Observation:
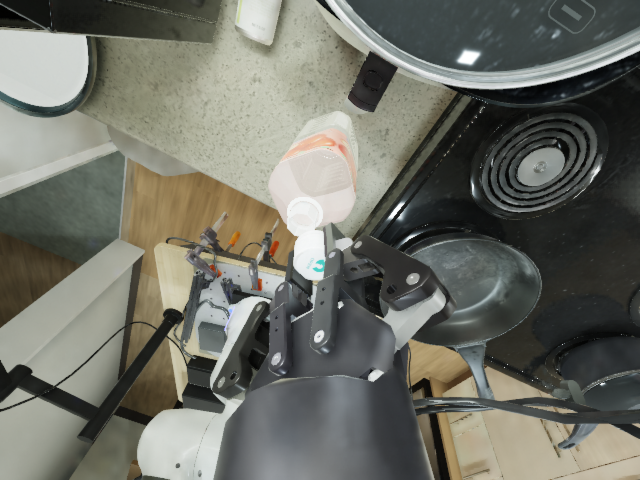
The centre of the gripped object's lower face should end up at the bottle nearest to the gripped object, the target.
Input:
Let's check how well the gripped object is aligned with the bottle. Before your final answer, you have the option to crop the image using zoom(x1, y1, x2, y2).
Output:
zoom(250, 180, 380, 310)
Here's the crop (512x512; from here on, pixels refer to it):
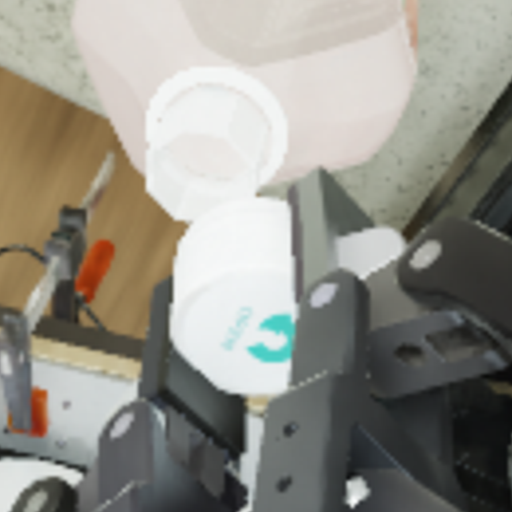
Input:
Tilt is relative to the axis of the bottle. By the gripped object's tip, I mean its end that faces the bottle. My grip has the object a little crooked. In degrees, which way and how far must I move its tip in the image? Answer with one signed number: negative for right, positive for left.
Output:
-7°
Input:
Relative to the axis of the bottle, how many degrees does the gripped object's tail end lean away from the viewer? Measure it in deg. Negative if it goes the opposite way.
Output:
-3
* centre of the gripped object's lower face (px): (257, 265)
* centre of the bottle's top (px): (200, 176)
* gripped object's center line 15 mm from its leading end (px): (257, 310)
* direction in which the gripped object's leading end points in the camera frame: [-0.02, -0.54, 0.84]
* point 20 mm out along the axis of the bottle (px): (182, 228)
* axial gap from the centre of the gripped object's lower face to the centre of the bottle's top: 25.0 mm
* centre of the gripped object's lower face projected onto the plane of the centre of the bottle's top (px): (273, 197)
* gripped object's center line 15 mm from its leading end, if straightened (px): (246, 311)
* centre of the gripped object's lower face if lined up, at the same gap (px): (177, 242)
